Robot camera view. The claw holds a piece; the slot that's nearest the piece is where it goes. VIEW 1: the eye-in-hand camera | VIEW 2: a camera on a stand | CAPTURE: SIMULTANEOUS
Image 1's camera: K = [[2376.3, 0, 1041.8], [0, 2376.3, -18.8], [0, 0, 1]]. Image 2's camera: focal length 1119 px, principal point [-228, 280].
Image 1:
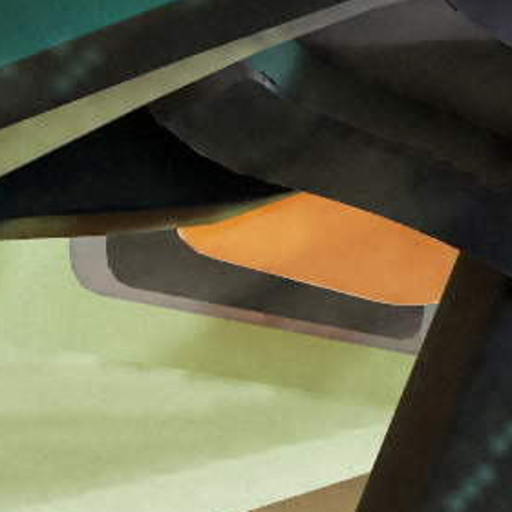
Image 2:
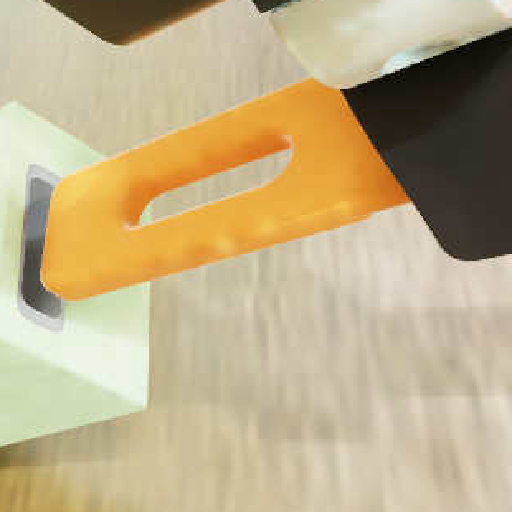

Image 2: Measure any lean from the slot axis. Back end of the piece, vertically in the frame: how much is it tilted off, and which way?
3.4°, down
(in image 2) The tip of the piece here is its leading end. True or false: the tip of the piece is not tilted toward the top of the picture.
False
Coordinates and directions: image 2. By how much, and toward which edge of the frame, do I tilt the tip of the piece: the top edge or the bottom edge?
3.4° toward the bottom edge
